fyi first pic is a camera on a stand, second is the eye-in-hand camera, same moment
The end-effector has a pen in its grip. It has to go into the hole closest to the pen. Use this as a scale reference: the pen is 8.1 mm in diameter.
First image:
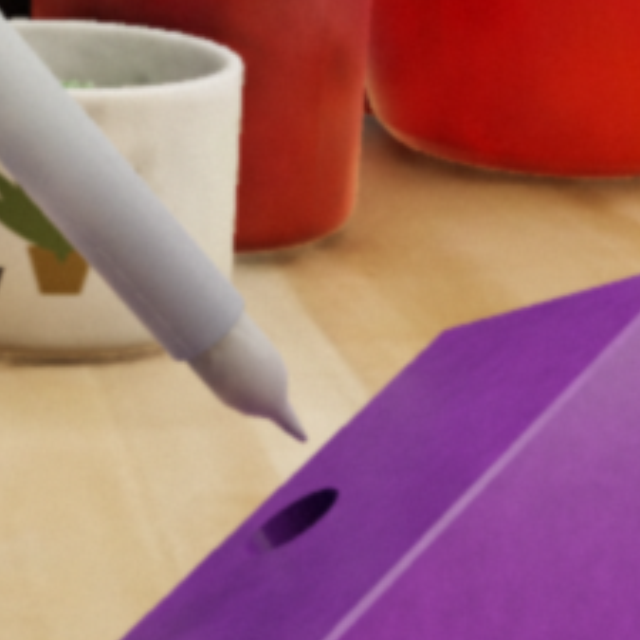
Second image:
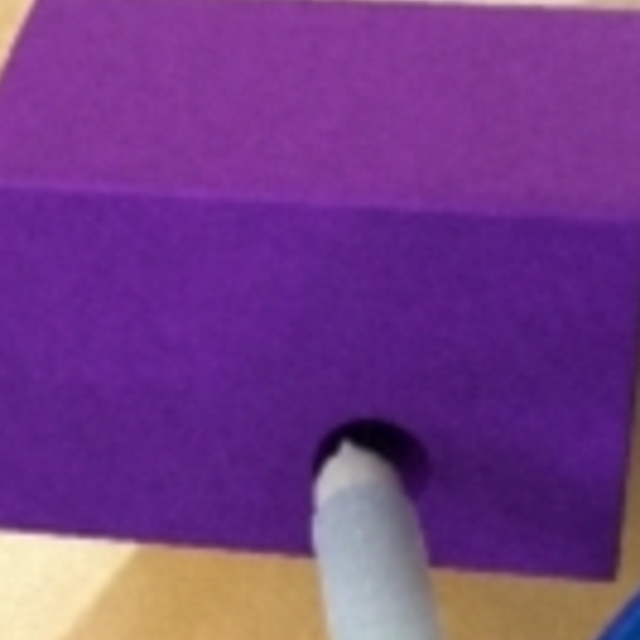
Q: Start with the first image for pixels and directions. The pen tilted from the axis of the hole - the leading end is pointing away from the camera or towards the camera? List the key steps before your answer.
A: If it were straight, the pen would be seen about 75° from end-on
It's seen about 65° from end-on
Its tail end leans 75 - 65 = 10° towards the camera, so its leading end points away from the camera
Answer: away
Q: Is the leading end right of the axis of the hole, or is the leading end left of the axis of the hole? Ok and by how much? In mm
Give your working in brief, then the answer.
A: Leading end at (304, 440), hole at (291, 521)
Gap along the axis ≈ 6.9 mm
Pushed straight in, it lands at (346, 502)
Its miss has a component of 56.0 px right
Scale that way ≈ 11.13 px/mm
Offset = 56.0 / 11.13 = 5.0 mm
Answer: right, 5.0 mm
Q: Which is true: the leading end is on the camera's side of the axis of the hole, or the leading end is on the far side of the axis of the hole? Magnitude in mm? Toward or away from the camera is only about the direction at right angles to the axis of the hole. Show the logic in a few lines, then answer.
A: The first image: leading end at (304, 440), hole at (291, 521)
The second image: leading end at (347, 443), hole at (371, 469)
Let g be the gap along the axis, d the offset away from the first image's camera, and s the offset to the right in the first image
s ≈ 5.0 mm
In the first image it looks 5.2 mm out along the axis: 0.96 g + 0.28 d = 5.2
In the second image it looks -1.7 mm out along the axis: 0.56 g + 0.74 d - 0.38 s = -1.7
Solving: g = 6.8 mm, d = -4.9 mm
Answer: camera's side, 4.9 mm
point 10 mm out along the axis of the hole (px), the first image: (231, 432)
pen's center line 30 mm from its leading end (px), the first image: (90, 193)
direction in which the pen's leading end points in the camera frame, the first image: [0.63, 0.71, 0.33]
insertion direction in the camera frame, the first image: [0.56, 0.81, 0.16]
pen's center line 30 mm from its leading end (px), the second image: (387, 636)
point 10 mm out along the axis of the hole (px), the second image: (360, 535)
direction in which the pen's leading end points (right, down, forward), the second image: [0.03, -0.48, 0.88]
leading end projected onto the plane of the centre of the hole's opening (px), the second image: (355, 399)
